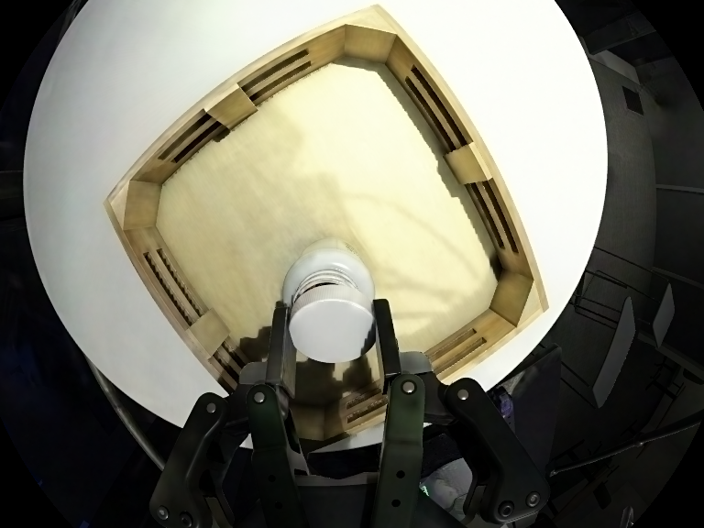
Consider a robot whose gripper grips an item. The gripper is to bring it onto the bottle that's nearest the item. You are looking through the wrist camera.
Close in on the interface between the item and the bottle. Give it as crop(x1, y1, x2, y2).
crop(230, 260, 380, 410)
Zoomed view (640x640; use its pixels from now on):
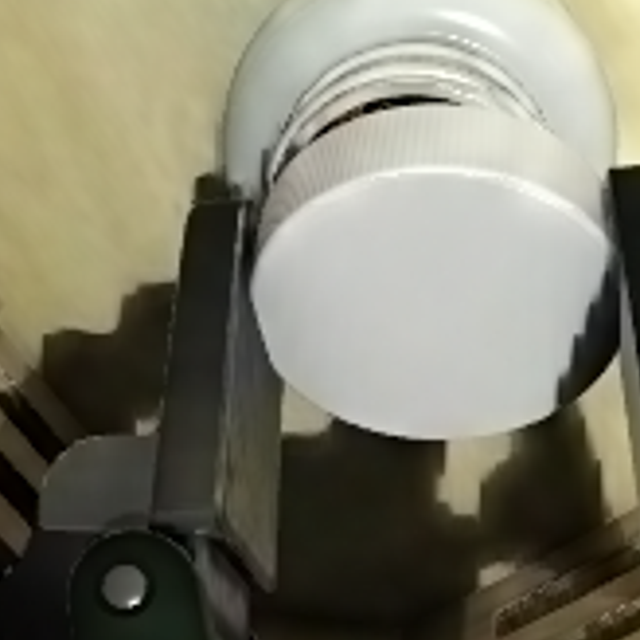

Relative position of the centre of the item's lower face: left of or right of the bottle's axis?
Right

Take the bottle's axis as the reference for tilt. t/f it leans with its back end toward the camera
false

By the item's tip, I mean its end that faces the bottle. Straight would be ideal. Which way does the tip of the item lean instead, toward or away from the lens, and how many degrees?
Toward the lens, 18.1°

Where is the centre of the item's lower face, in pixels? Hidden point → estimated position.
(439, 252)

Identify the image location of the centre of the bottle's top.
(413, 224)

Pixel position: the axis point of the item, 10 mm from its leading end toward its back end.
(439, 315)

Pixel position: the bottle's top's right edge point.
(561, 231)

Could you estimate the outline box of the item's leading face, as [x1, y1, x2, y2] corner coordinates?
[259, 103, 620, 374]

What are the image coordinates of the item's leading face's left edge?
(259, 243)

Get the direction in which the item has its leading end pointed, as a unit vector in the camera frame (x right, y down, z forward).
[-0.05, -0.50, 0.87]

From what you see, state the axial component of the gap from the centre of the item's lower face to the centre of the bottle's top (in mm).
8.0 mm

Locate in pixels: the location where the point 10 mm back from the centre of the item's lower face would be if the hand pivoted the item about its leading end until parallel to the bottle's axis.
(439, 291)

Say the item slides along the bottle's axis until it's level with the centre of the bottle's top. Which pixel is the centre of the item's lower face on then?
(440, 225)
